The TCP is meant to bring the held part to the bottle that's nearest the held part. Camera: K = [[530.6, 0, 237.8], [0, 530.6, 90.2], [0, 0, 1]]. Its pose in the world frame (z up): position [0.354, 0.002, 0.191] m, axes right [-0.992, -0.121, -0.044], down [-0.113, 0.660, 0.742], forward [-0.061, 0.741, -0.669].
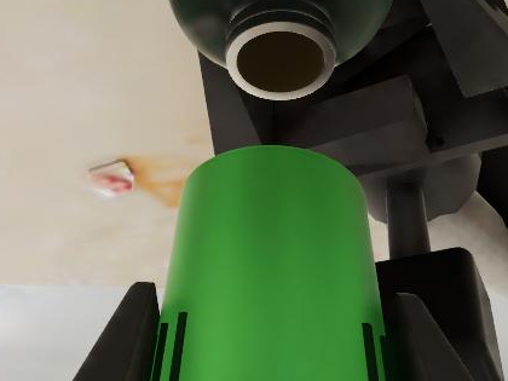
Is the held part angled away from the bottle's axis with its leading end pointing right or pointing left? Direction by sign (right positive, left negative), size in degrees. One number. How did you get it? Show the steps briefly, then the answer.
Leading end at [272, 205]
30 mm back along its center line: [270, 362]
If it were straight, that would be at [271, 369]
The difference has a component of 1.6 px left
At about 6.27 px/mm, that's 1.6 / 6.27 = 0.3 mm
Its tail end leans asin(0.3 / 30) = 1° that way, so its leading end points right
Answer: +1
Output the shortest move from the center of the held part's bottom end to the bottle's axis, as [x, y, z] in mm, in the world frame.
[-0.8, -6.6, 0.0]
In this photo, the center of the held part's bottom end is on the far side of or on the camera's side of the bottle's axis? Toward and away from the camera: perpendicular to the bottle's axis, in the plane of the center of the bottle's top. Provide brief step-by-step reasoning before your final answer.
Leading end at [272, 205], bottle at [280, 66]
Gap along the axis ≈ 32.8 mm
Pushed straight on, it lands at [272, 84]
Its miss has a component of 18.4 px away from the camera
Scale that way ≈ 2.92 px/mm
Offset = 18.4 / 2.92 = 6.3 mm
Answer: far side
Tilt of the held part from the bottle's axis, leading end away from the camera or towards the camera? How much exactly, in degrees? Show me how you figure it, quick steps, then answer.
If it were straight, the held part would be seen about 60° from end-on
It's seen about 54° from end-on
Its tail end leans 60 - 54 = 6° towards the camera, so its leading end points away from the camera
Answer: away, 6°
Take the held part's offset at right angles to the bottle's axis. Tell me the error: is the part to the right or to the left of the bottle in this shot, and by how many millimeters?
To the left, 2.0 millimeters
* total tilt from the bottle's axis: 6°
